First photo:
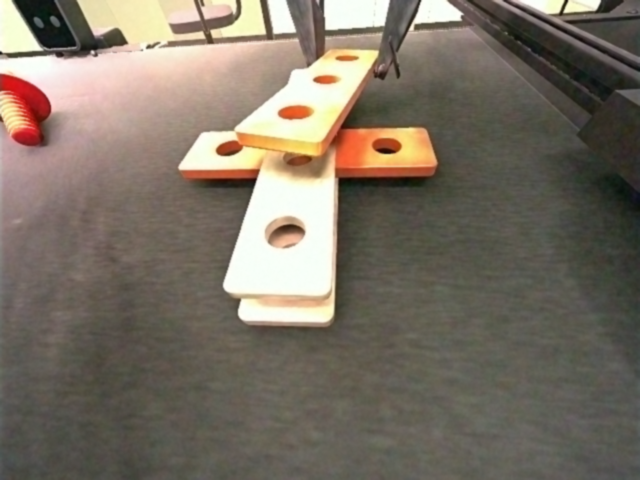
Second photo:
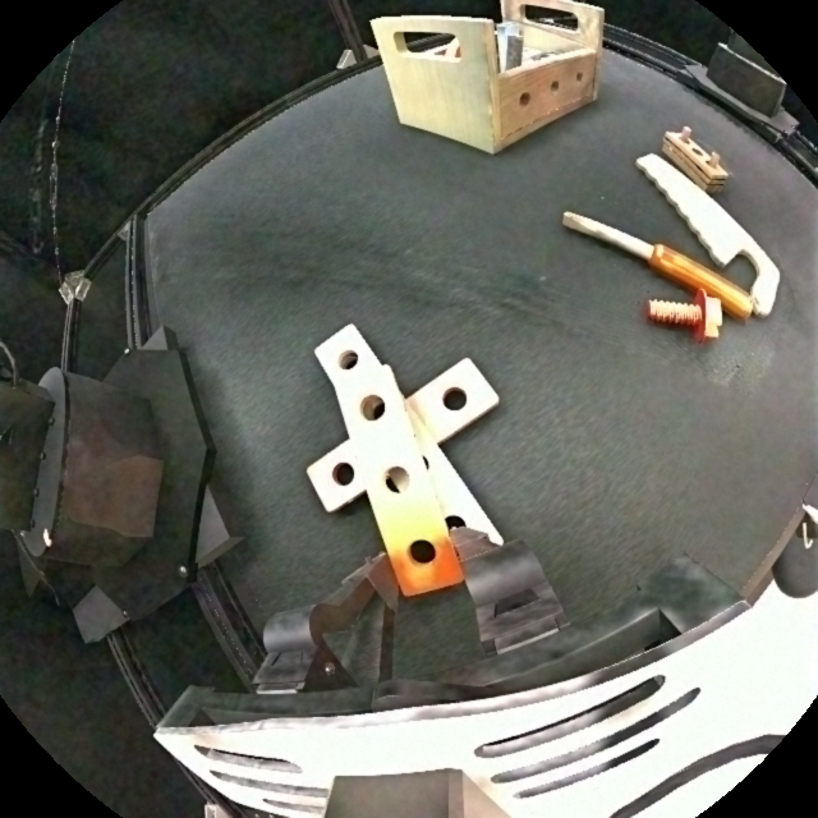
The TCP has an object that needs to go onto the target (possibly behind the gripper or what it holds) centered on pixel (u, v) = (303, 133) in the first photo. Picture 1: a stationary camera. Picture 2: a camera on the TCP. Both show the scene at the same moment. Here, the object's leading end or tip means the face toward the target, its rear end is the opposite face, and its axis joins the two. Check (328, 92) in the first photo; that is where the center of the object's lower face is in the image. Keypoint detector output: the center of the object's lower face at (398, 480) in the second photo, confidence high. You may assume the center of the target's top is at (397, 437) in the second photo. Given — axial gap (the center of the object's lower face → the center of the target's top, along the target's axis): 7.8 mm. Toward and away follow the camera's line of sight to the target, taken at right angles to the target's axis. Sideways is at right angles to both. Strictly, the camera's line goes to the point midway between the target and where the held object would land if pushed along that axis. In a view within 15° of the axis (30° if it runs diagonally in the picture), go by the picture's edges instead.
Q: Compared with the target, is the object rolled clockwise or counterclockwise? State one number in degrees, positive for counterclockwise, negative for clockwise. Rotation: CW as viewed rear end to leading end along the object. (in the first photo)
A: -15

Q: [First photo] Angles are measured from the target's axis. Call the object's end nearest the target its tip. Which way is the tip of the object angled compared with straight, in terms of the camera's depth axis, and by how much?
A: Toward the camera, 4°

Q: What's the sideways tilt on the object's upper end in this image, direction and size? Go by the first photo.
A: Right, 2°

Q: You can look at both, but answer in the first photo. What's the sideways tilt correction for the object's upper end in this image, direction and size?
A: Left, 2°

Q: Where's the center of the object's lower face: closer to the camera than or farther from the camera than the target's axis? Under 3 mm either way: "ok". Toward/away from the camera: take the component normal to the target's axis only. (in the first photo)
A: farther

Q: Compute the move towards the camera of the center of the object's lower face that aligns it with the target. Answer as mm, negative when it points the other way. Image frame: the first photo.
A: +18.8

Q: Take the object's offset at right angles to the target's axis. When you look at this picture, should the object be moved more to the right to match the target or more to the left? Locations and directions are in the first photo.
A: left
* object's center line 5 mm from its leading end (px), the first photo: (328, 79)
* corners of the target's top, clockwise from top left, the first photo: (292, 69), (338, 66), (332, 296), (218, 293)
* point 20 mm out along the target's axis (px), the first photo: (296, 80)
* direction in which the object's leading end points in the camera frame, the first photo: [0.04, 0.65, 0.76]
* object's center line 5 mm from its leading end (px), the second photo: (395, 480)
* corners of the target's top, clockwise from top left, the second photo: (312, 350), (351, 321), (506, 544), (455, 577)
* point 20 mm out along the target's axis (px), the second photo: (386, 429)
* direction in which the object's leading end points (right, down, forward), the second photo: [0.18, 0.18, 0.97]
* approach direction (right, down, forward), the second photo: [0.21, 0.26, 0.94]
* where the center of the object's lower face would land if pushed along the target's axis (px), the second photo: (401, 481)
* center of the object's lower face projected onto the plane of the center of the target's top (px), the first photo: (328, 109)
